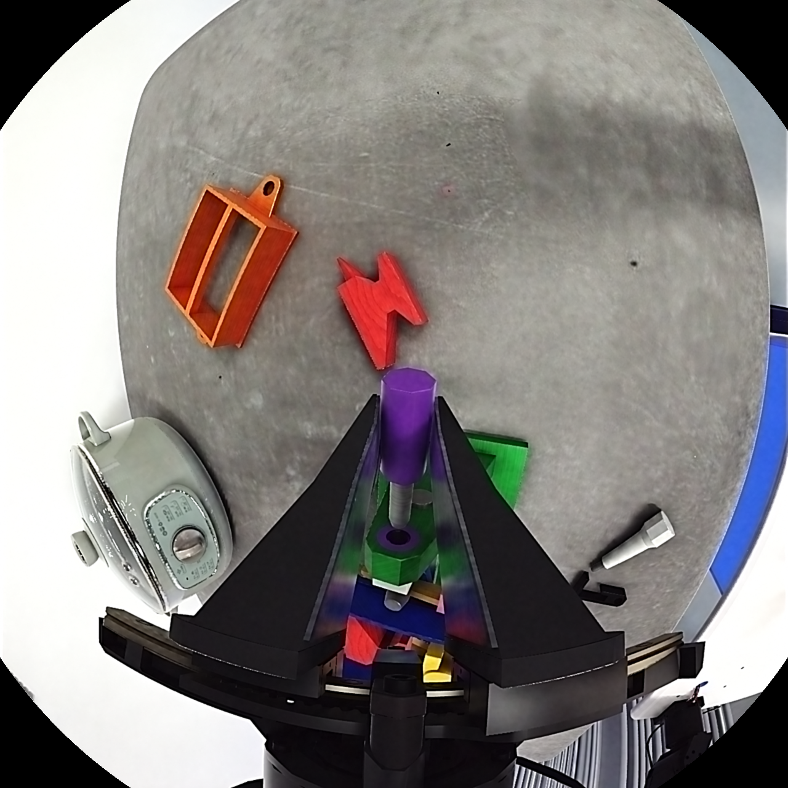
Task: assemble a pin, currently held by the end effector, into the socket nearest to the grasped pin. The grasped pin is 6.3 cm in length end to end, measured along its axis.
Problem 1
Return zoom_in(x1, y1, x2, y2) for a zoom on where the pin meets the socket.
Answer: zoom_in(340, 450, 480, 590)
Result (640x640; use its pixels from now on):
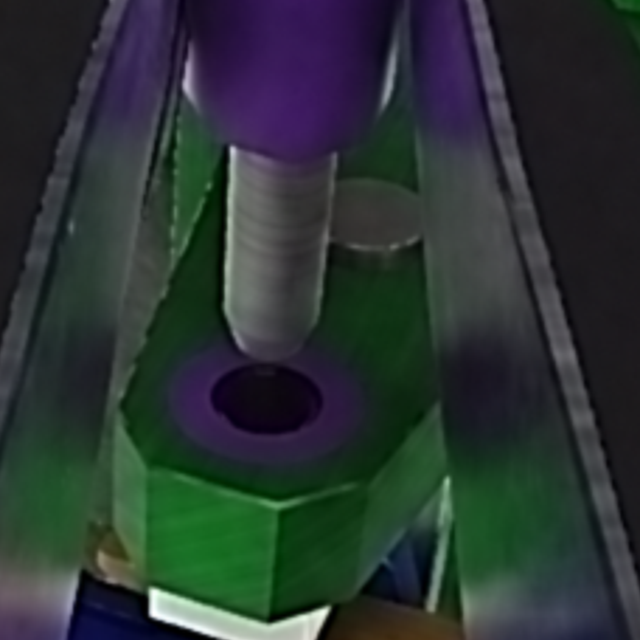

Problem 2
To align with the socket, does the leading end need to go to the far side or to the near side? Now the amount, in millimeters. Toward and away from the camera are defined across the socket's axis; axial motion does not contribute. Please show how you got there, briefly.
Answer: Leading end at [269, 335], socket at [266, 399]
Gap along the axis ≈ 10.2 mm
Pushed straight in, it lands at [264, 424]
Its miss has a component of 24.8 px to the near side
Scale that way ≈ 6.94 px/mm
Offset = 24.8 / 6.94 = 3.6 mm
Final answer: Far side, 3.6 mm

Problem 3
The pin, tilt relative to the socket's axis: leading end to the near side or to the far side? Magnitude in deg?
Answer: Far side, 16°
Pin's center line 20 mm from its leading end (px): [281, 178]
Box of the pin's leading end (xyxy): [231, 306, 308, 366]
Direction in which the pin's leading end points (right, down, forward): [-0.04, 0.86, 0.50]
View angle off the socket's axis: 51°
